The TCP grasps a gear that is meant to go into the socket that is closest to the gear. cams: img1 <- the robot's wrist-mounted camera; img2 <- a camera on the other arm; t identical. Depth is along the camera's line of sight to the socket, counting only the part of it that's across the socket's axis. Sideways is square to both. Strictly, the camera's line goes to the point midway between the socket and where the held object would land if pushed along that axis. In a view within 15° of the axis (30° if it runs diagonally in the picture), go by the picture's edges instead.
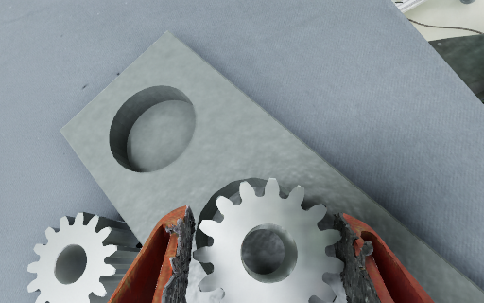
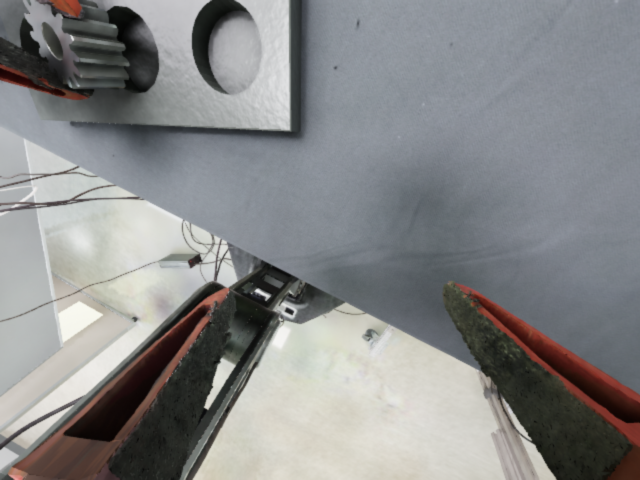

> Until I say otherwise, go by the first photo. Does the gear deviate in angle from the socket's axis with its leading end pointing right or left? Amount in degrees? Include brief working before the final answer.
Leading end at (262, 251)
20 mm back along its center line: (267, 252)
If it were straight, that would be at (250, 247)
The difference has a component of 16.1 px right
At about 3.34 px/mm, that's 16.1 / 3.34 = 4.8 mm
Its rear end leans asin(4.8 / 20) = 14° that way, so its leading end points left
=> left, 14°
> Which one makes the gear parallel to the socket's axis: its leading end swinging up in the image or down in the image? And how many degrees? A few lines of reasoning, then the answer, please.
Leading end at (262, 251)
20 mm back along its center line: (267, 252)
If it were straight, that would be at (250, 247)
The difference has a component of 5.0 px down in the image
At about 3.56 px/mm, that's 5.0 / 3.56 = 1.4 mm
Its rear end leans asin(1.4 / 20) = 4° that way, so its leading end points up in the image
=> down, 4°
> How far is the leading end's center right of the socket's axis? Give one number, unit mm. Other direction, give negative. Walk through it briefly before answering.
Leading end at (262, 251), socket at (250, 234)
Gap along the axis ≈ 7.2 mm
Pushed straight in, it lands at (266, 252)
Its miss has a component of 15.8 px right
Scale that way ≈ 2.59 px/mm
Offset = 15.8 / 2.59 = 6.1 mm
=> 6.1
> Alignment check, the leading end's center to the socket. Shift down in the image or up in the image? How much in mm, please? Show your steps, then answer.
Leading end at (262, 251), socket at (250, 234)
Gap along the axis ≈ 7.2 mm
Pushed straight in, it lands at (266, 252)
Its miss has a component of 18.2 px down in the image
Scale that way ≈ 2.74 px/mm
Offset = 18.2 / 2.74 = 6.6 mm
=> up, 6.6 mm
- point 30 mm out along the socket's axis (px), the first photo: (228, 224)
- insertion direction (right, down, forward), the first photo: [0.24, 0.34, 0.91]
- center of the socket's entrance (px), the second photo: (128, 52)
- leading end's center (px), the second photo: (105, 48)
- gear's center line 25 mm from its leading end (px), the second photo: (52, 41)
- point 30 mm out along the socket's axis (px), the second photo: (73, 34)
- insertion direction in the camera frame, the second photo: [0.24, -0.39, 0.89]
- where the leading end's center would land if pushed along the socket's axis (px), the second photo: (117, 52)
